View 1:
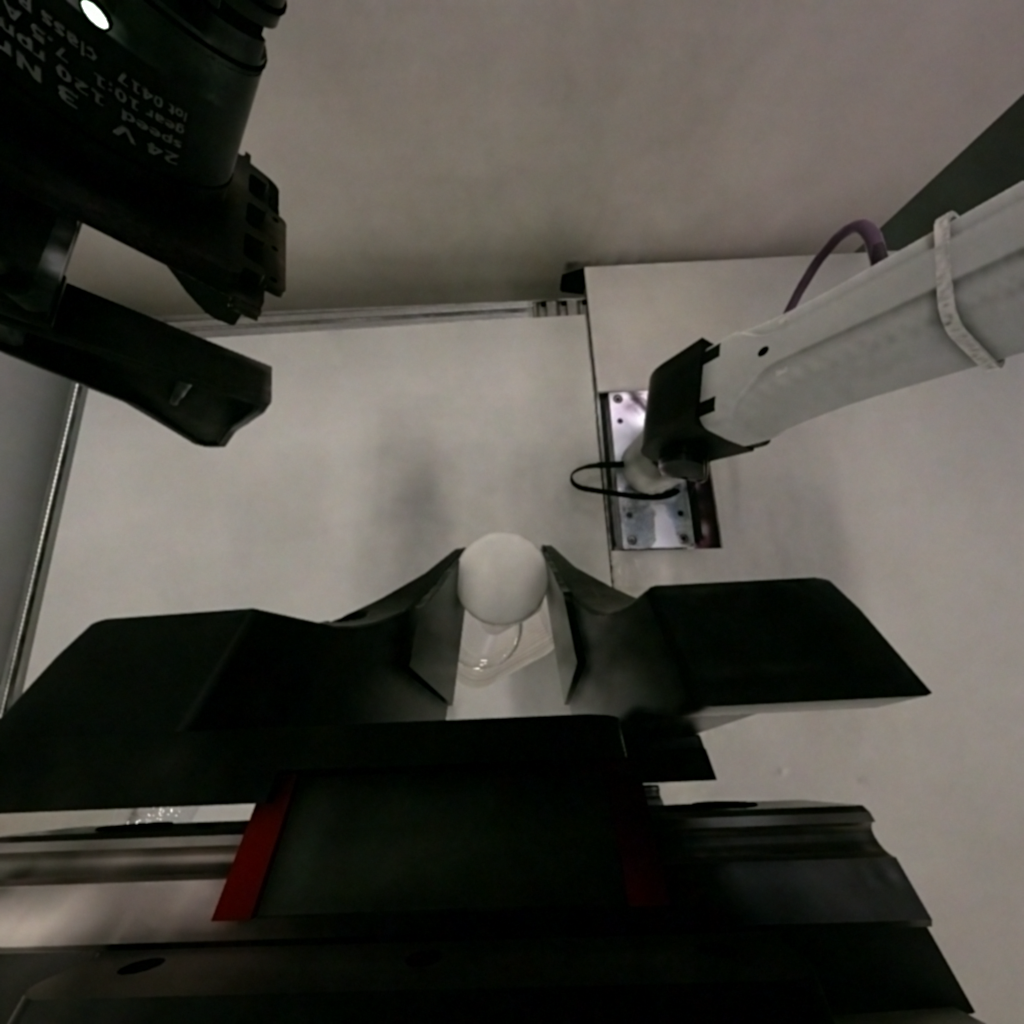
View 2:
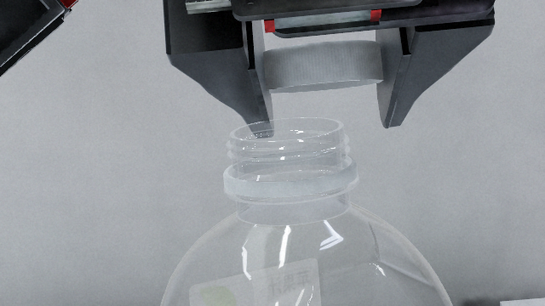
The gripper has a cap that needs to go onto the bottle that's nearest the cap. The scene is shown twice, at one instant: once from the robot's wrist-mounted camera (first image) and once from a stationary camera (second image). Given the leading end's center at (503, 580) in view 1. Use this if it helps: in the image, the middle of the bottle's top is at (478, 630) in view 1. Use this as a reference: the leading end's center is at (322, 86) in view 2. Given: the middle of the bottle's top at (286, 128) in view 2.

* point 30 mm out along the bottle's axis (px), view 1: (467, 648)
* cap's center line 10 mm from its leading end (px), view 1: (501, 575)
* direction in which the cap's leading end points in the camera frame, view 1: [0.04, 0.39, 0.92]
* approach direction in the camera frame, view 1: [0.02, 0.17, 0.98]
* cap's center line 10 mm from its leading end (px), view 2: (320, 55)
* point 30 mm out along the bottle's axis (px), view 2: (277, 30)
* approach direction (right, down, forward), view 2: [0.09, 0.97, 0.22]
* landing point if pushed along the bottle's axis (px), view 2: (324, 111)
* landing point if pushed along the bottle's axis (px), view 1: (504, 579)
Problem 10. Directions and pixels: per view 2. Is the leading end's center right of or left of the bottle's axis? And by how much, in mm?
right, 12.4 mm
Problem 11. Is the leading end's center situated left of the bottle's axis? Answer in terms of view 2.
no
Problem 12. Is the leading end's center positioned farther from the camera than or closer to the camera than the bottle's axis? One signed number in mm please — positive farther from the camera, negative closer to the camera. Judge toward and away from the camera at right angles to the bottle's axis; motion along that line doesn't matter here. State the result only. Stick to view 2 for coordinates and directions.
+22.7
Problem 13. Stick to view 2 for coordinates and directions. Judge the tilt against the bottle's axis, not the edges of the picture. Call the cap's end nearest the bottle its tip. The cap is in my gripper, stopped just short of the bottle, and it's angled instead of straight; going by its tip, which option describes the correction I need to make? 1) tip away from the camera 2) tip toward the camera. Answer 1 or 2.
1
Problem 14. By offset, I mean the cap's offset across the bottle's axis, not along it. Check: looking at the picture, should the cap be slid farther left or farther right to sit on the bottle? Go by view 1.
Farther left
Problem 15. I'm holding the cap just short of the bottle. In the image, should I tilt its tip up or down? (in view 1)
Up
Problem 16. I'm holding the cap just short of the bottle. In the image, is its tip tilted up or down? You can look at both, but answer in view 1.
Down
